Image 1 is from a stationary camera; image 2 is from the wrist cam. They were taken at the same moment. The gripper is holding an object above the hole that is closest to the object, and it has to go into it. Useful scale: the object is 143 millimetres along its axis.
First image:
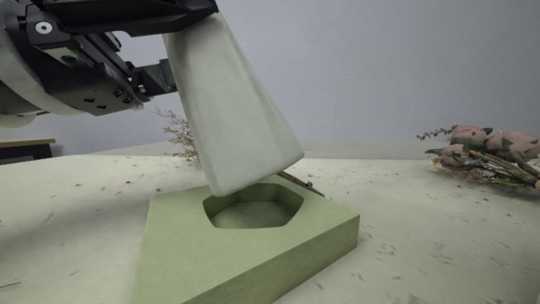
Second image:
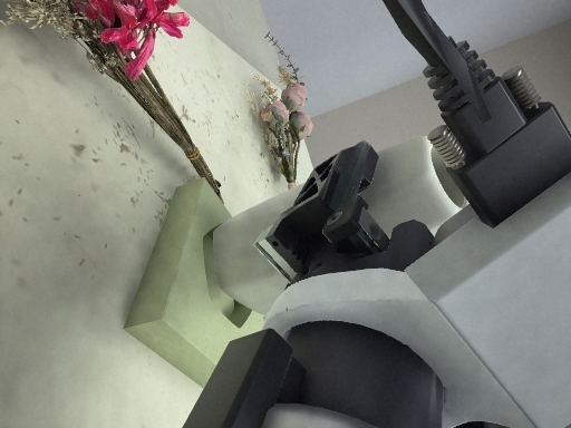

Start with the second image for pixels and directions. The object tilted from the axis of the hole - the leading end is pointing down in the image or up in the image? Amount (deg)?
down, 5°
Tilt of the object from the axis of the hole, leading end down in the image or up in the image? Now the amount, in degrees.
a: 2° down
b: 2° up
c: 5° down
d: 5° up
c
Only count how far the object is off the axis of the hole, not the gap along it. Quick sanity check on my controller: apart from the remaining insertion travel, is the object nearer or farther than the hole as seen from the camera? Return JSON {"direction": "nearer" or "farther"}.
{"direction": "farther"}
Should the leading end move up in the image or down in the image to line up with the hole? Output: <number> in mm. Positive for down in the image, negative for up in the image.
4
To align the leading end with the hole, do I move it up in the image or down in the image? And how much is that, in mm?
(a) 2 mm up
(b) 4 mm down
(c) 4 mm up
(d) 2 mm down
b
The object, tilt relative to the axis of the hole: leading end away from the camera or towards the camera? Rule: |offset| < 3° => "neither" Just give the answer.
away
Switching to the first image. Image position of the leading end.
(259, 176)
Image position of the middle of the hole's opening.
(254, 199)
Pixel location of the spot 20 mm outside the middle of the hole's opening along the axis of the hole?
(253, 174)
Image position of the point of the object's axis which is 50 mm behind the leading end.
(233, 116)
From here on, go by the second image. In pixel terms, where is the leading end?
(254, 261)
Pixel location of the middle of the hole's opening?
(231, 272)
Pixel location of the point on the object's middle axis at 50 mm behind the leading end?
(304, 239)
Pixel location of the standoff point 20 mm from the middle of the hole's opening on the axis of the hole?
(257, 265)
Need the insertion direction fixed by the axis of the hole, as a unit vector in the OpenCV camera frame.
[-0.92, 0.29, 0.27]
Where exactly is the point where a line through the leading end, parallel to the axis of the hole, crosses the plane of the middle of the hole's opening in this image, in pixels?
(232, 267)
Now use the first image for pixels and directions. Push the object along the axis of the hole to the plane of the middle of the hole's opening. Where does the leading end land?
(260, 198)
